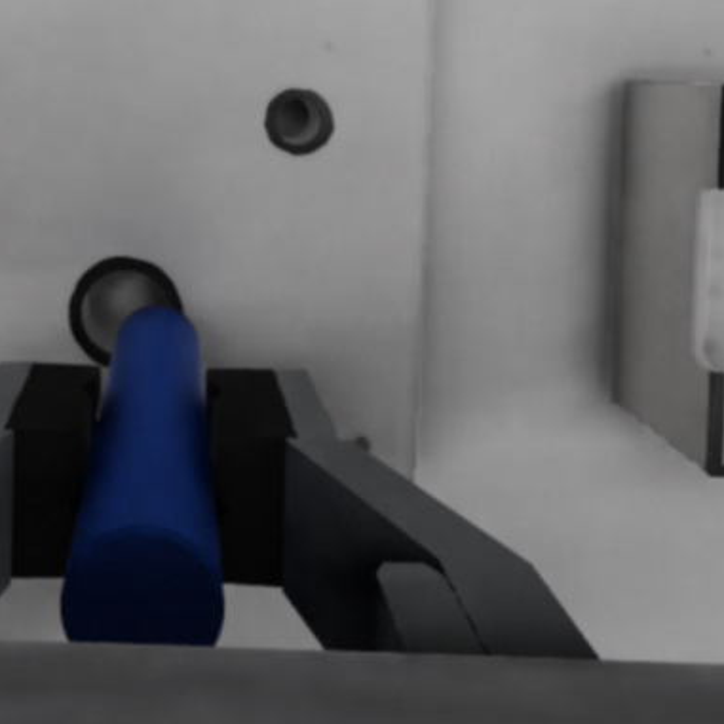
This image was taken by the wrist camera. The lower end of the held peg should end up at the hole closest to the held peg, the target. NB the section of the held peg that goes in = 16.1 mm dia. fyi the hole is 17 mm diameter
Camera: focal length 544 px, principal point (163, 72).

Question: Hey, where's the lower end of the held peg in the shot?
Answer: (157, 346)
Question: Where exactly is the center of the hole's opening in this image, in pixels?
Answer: (126, 314)
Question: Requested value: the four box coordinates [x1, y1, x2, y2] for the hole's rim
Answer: [81, 269, 170, 358]
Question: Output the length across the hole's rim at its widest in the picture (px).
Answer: 90
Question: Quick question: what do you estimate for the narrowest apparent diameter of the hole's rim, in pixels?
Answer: 88
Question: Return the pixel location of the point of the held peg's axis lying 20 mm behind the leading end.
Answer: (153, 412)
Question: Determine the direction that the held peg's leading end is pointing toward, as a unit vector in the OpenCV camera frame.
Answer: [0.01, 0.00, 1.00]
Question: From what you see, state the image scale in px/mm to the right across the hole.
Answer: 5.2
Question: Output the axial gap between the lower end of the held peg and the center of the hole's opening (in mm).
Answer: 1.5
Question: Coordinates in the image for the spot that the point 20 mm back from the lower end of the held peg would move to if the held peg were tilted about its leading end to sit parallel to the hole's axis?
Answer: (153, 414)
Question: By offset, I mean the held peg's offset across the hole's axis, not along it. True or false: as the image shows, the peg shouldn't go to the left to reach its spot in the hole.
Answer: False
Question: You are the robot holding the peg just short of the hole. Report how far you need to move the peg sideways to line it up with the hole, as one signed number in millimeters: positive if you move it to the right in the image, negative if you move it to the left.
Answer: -6.6 mm
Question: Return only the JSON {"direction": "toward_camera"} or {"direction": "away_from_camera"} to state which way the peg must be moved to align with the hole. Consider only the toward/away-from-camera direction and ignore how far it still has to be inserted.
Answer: {"direction": "toward_camera"}
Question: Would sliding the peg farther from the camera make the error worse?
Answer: Yes
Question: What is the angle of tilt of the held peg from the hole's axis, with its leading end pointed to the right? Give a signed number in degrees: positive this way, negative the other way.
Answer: 0
